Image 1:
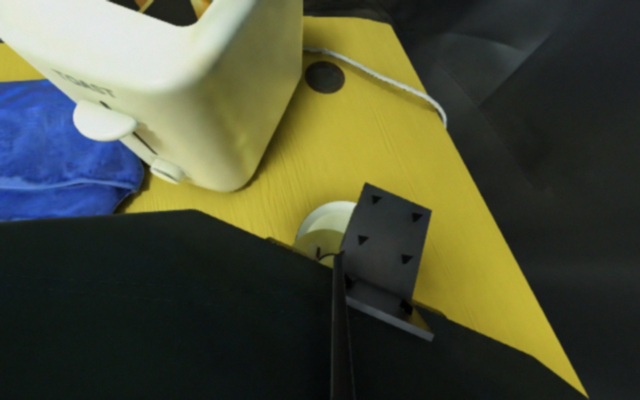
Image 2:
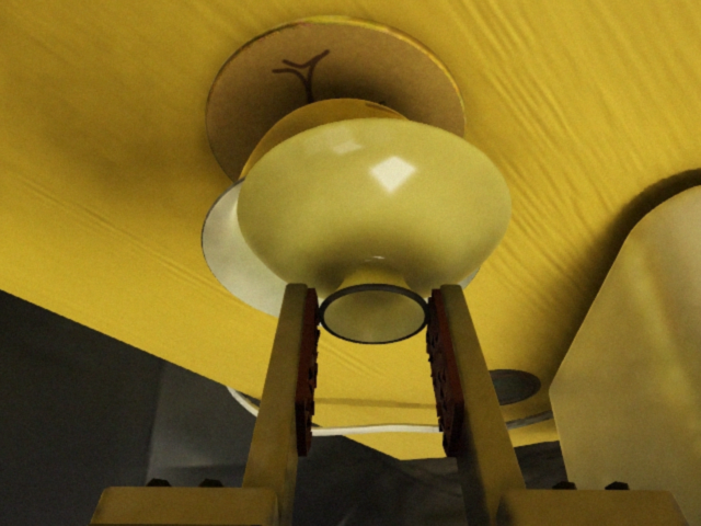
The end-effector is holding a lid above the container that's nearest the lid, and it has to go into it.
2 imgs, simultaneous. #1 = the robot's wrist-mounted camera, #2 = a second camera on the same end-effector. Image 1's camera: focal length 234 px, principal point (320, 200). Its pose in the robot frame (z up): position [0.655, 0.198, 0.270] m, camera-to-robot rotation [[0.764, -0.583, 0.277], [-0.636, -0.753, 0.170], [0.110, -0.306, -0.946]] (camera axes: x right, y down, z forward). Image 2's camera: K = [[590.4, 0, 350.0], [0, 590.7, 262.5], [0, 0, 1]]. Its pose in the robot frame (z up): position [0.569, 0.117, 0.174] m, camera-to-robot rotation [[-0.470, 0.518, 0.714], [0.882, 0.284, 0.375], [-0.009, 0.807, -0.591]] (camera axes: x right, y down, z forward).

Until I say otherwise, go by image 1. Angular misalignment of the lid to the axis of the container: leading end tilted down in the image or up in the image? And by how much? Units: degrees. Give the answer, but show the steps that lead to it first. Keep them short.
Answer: Leading end at (326, 273)
10 mm back along its center line: (328, 273)
If it were straight, that would be at (328, 273)
The difference has a component of 0.0 px up in the image
At about 1.33 px/mm, that's 0.0 / 1.33 = 0.0 mm
Its tail end leans asin(0.0 / 10) = 0° that way
So: 0°

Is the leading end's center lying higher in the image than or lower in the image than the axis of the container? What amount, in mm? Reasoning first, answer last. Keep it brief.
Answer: Leading end at (326, 273), container at (344, 248)
Gap along the axis ≈ 7.3 mm
Pushed straight in, it lands at (325, 273)
Its miss has a component of 25.4 px down in the image
Scale that way ≈ 1.18 px/mm
Offset = 25.4 / 1.18 = 21.5 mm
So: Lower, 21.5 mm

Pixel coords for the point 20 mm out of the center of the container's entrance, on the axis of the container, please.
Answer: (350, 246)

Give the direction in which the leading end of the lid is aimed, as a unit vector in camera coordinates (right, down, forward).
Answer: [-0.12, 0.31, 0.94]

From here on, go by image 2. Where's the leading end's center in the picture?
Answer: (373, 221)

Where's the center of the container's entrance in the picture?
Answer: (343, 257)

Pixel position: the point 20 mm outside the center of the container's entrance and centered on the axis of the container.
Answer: (342, 311)

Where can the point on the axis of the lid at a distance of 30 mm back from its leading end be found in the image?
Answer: (374, 314)

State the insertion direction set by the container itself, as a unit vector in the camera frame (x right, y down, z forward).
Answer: [0.01, -0.81, 0.59]

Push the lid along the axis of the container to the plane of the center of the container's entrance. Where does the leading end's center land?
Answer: (372, 202)

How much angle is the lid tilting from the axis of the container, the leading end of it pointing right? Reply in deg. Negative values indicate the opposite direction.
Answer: 0
